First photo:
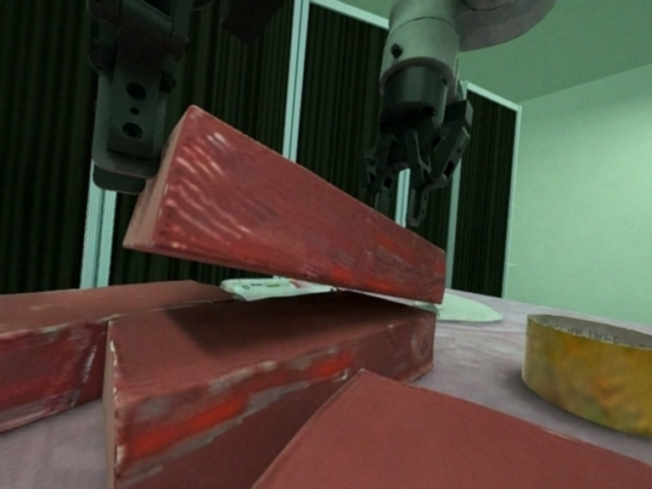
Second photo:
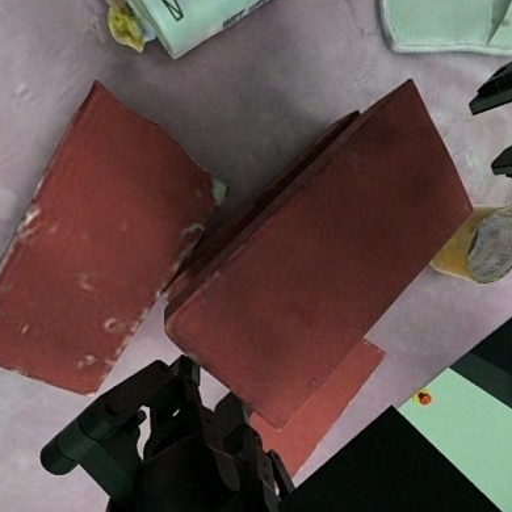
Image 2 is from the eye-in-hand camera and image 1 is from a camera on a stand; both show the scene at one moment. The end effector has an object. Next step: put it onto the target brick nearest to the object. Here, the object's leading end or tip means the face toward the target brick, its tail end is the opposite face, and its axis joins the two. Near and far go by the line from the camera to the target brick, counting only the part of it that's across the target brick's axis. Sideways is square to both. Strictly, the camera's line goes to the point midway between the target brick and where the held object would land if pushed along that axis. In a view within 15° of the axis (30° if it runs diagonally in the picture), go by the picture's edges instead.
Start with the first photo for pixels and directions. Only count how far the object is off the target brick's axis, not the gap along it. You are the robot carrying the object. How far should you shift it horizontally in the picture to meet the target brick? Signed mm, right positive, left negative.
-5.7 mm

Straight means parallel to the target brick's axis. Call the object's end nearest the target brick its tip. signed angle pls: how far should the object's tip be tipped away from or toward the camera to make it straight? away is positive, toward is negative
+10°

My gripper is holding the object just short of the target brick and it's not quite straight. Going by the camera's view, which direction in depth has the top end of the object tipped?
Away from the camera

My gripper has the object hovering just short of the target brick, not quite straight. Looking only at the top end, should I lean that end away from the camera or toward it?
Toward the camera.

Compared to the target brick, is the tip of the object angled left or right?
Left.

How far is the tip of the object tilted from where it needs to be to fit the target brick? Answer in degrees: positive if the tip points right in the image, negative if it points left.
-6°

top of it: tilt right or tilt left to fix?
left
